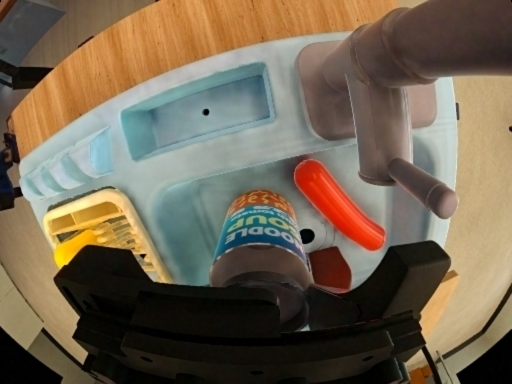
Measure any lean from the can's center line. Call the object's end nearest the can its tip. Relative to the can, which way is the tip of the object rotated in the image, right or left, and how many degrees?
Left, 2 degrees
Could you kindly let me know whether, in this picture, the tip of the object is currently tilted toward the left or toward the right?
The tip is tilted toward the left.
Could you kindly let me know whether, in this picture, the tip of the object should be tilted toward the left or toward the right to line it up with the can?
The tip should be tilted toward the right.
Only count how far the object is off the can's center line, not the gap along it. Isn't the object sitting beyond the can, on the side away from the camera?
Yes
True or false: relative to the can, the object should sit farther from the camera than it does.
False
